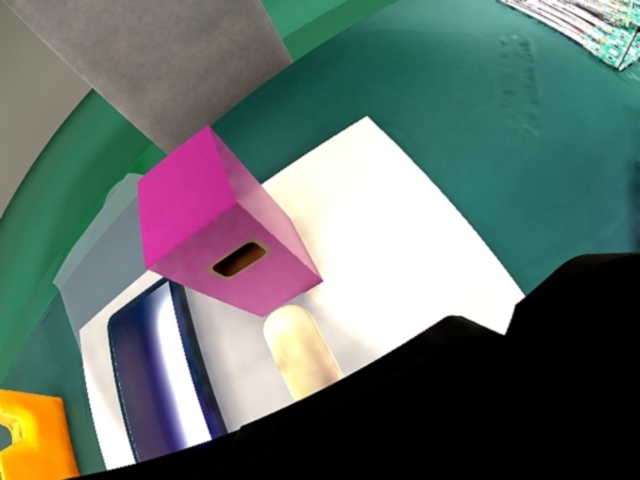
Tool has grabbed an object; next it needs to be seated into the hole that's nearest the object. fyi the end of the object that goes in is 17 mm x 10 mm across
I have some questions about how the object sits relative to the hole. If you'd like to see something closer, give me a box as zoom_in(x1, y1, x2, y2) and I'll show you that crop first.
zoom_in(160, 210, 410, 460)
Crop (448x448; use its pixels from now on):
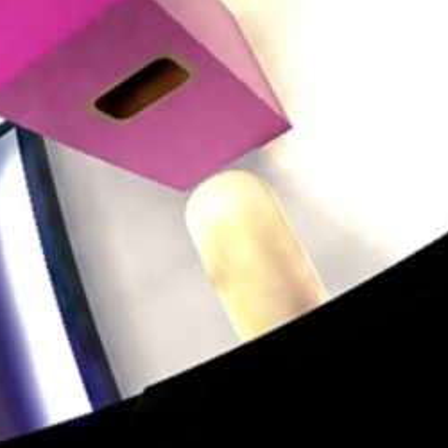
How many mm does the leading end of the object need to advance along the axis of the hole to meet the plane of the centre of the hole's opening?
22.9 mm
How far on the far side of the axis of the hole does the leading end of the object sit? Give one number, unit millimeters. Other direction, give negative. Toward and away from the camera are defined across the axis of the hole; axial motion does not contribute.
3.6
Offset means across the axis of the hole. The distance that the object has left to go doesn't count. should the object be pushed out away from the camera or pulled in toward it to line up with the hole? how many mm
pulled in toward the camera, 3.6 mm
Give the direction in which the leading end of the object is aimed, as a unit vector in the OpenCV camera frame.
[-0.44, -0.74, 0.51]
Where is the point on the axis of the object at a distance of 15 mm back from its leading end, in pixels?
(250,249)
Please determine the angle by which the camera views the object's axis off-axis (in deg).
68.0
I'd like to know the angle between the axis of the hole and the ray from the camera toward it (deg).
57.0
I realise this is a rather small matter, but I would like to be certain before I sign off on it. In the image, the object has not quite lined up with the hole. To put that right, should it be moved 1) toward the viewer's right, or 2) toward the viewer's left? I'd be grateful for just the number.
2
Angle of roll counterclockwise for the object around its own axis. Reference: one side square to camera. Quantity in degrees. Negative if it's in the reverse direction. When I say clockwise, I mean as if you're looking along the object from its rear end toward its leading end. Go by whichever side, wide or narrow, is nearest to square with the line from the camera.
12.6
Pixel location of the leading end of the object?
(217,180)
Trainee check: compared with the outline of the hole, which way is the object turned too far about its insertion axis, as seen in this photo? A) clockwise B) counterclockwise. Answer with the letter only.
A
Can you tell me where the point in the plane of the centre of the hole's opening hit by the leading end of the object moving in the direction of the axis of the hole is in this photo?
(177,86)
